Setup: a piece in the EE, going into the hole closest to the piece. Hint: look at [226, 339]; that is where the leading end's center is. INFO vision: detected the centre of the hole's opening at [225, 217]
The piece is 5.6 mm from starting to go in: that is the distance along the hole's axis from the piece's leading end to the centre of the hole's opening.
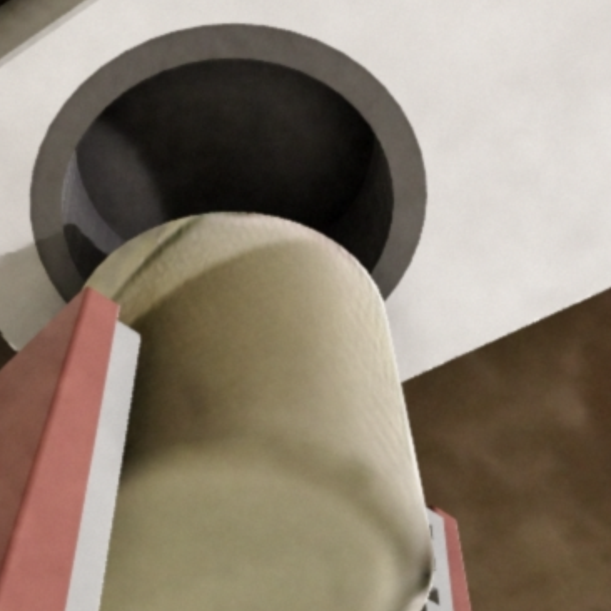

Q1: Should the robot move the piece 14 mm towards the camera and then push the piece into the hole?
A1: No. Tilt the piece's back end 3° towards the camera, pivoting on its leading end. Then make that move, and guide it straight in.
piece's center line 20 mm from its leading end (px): [229, 457]
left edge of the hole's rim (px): [62, 225]
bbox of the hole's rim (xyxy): [61, 57, 392, 349]
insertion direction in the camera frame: [0.05, -0.63, 0.78]
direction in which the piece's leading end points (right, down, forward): [0.06, -0.66, 0.75]
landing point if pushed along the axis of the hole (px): [226, 312]
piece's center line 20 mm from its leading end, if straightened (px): [230, 450]
